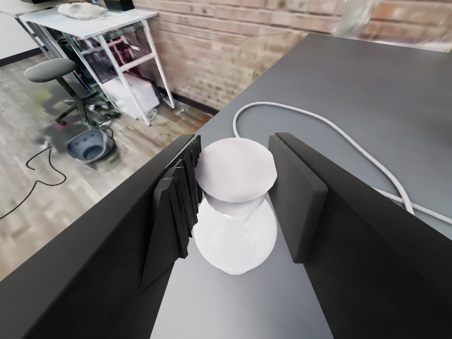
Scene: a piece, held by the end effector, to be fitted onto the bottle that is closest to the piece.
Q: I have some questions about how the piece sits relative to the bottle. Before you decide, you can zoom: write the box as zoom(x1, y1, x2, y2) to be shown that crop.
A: zoom(180, 140, 280, 240)
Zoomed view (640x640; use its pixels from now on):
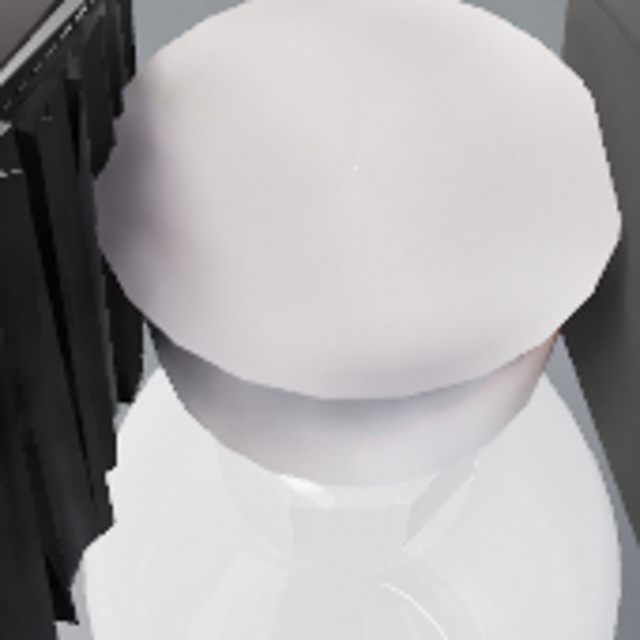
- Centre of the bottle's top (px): (346, 371)
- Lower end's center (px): (350, 293)
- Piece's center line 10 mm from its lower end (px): (352, 217)
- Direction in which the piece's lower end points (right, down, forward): [0.03, 0.62, 0.79]
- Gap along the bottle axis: 15 mm
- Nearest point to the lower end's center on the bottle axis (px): (345, 289)
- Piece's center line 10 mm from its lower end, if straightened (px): (350, 224)
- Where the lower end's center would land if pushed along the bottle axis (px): (351, 375)
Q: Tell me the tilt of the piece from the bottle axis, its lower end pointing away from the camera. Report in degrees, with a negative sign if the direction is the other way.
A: -4
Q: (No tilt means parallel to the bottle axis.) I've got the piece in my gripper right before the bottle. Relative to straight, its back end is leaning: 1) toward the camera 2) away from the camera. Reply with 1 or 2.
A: 2
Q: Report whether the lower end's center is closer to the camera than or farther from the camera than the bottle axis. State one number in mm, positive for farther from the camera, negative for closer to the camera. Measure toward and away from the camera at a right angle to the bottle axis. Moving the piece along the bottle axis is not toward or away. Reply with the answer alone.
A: 0
